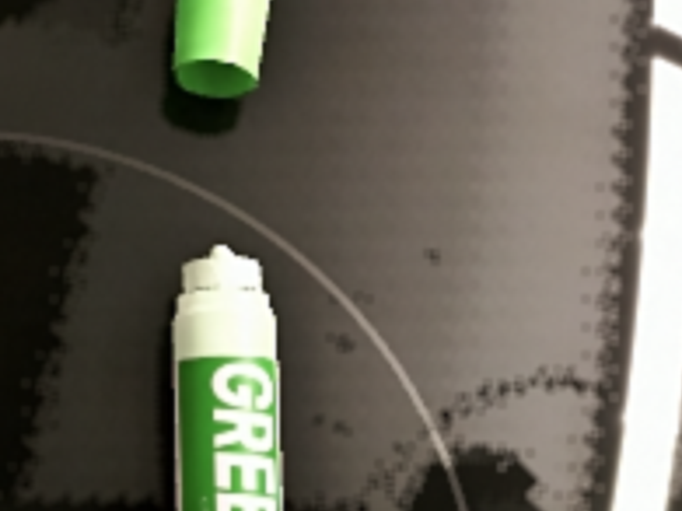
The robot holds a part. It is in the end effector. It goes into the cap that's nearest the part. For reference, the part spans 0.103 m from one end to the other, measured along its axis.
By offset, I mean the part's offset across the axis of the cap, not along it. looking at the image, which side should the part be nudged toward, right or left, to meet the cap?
left
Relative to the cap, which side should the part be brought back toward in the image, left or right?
Left
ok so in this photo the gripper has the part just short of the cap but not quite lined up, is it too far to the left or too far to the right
too far to the right
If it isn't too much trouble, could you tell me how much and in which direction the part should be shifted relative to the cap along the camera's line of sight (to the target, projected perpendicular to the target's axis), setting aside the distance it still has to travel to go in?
3 mm away from the camera
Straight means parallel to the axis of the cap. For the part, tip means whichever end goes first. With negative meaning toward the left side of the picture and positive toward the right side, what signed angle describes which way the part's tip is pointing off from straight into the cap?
-9.0°
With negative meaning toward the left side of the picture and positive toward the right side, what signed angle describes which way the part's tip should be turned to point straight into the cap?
+9.0°
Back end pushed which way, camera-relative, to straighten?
Toward the camera.
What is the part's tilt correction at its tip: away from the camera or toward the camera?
The tip needs 3.4° away from the camera.
